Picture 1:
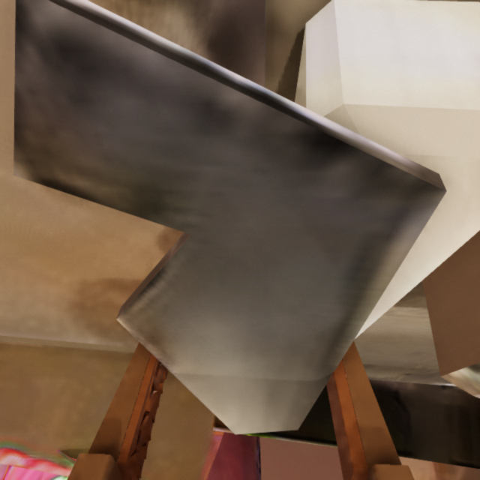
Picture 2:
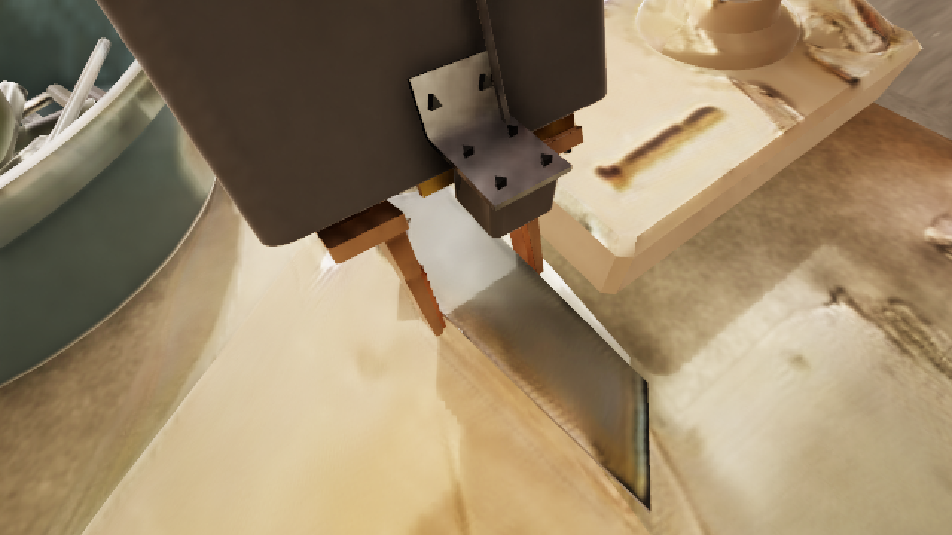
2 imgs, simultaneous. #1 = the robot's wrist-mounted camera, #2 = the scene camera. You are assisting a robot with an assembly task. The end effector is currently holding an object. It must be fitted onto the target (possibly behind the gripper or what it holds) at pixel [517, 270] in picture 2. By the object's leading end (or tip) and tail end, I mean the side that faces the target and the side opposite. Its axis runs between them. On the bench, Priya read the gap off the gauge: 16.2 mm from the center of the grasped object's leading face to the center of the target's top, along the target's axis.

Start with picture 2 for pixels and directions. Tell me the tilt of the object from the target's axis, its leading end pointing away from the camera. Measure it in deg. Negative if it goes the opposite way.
-8
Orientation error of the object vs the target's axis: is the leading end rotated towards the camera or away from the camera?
towards
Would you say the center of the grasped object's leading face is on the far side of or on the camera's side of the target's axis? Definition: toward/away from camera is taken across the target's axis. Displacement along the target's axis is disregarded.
camera's side
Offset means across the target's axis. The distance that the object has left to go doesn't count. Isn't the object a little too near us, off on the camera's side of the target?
Yes
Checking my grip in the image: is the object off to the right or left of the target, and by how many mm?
Left, 15.2 mm
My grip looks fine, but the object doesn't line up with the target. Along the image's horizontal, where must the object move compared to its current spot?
To the right of it.
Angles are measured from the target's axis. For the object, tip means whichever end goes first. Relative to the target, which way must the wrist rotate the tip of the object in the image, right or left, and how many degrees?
Left, 4 degrees
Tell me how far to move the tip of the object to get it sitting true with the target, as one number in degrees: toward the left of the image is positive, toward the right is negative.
4°
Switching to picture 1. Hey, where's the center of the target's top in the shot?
x=331, y=314
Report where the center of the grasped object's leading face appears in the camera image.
x=238, y=370
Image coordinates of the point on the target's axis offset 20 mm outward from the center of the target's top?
x=335, y=387
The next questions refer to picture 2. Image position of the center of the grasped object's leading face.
x=486, y=299
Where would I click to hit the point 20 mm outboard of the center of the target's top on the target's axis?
x=518, y=249
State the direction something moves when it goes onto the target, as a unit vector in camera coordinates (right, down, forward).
[0.06, 0.52, 0.85]
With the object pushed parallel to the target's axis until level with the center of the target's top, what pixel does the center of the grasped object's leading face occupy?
x=488, y=314
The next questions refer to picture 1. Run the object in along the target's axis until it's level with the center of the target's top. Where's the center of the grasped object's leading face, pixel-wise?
x=243, y=319
